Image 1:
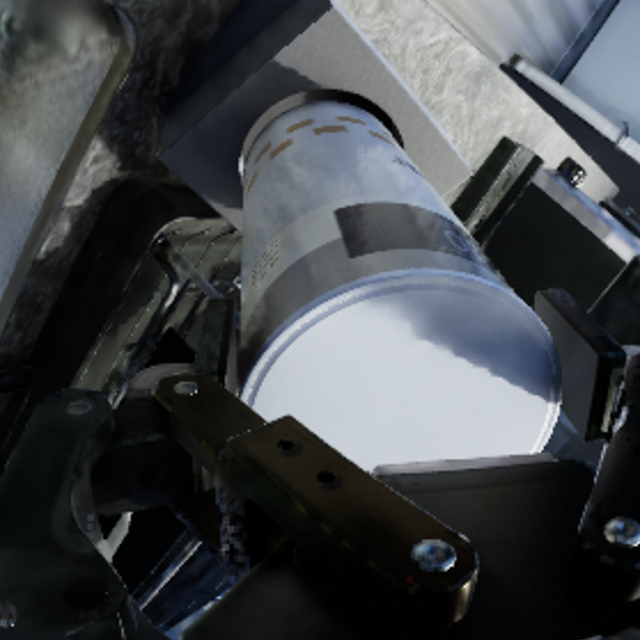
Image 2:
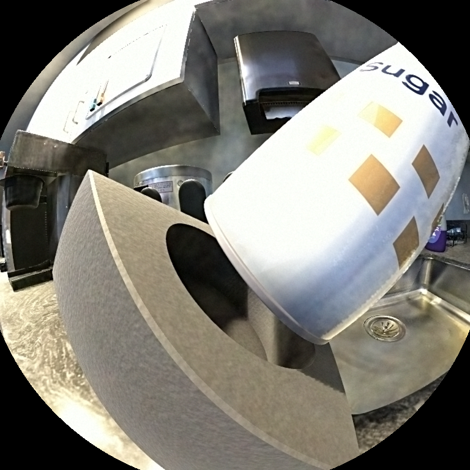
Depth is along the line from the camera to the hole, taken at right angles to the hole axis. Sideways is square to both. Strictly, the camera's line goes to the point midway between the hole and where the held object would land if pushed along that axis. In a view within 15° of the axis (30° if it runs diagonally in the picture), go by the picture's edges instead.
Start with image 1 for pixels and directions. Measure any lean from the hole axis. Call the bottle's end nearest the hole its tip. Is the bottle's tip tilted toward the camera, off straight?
No.
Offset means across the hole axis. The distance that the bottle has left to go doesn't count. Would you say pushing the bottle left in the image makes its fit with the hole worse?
Yes
